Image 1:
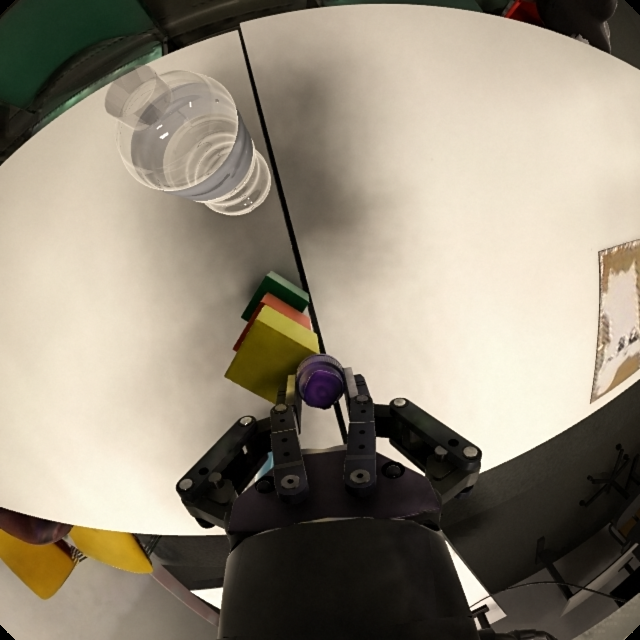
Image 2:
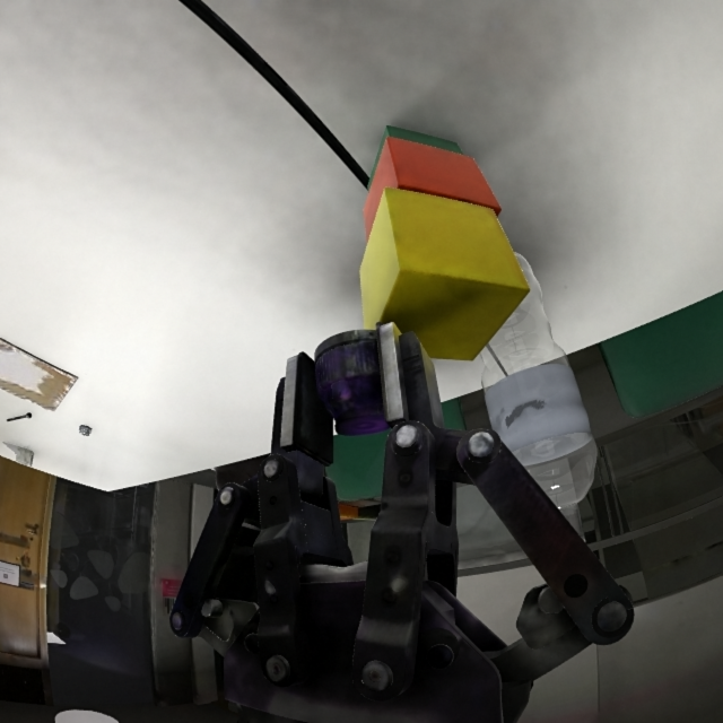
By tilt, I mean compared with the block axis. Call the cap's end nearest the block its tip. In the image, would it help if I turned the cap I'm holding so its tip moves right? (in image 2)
Yes

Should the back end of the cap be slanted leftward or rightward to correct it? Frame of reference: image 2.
It should be slanted leftward.

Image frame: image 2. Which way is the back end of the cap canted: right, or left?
It's canted right.

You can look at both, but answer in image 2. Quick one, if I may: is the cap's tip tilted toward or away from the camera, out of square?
Toward

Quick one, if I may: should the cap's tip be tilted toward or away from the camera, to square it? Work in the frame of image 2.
Away

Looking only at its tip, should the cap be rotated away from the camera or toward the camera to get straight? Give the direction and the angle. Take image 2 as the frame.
Away from the camera, 4°

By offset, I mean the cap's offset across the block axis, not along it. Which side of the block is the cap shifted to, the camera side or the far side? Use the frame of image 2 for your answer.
The far side, 1.3 mm.

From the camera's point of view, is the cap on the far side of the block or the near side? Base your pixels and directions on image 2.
The far side

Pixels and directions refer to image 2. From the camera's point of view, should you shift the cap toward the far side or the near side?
The near side

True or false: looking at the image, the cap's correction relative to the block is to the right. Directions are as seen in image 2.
True

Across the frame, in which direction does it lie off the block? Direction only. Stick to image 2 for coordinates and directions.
left

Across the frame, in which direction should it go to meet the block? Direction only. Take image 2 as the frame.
right
